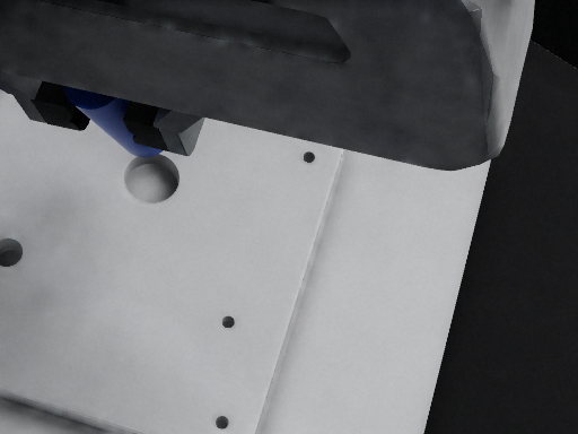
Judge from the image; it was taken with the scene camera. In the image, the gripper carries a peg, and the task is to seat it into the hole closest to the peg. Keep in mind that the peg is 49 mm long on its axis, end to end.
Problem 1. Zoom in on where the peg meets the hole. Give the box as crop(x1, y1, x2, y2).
crop(10, 20, 270, 280)
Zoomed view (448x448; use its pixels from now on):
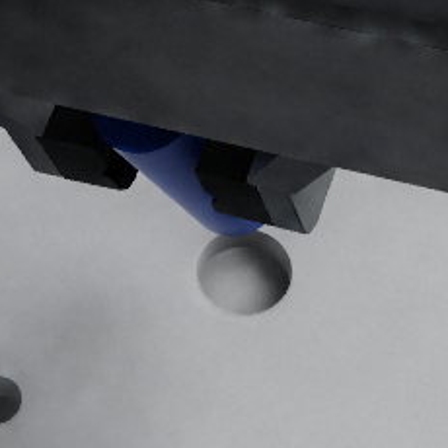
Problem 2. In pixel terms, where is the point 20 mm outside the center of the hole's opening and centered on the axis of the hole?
(243, 221)
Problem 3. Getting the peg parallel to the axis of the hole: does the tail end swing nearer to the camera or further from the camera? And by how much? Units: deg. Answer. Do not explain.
Further, 12 degrees
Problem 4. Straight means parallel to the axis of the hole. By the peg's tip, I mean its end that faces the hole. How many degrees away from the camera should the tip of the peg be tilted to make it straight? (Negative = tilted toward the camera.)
-12°
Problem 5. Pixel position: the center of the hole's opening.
(243, 271)
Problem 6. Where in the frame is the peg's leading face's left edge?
(188, 194)
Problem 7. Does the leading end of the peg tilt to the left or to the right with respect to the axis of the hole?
Right
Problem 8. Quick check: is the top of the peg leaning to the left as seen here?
Yes.
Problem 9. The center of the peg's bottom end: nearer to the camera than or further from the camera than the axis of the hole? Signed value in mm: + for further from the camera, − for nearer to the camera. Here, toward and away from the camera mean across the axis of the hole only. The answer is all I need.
-1.3
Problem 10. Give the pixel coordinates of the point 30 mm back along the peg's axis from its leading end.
(181, 137)
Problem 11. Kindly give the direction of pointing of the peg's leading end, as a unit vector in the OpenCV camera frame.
[0.15, 0.19, 0.97]
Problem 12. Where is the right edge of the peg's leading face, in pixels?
(283, 186)
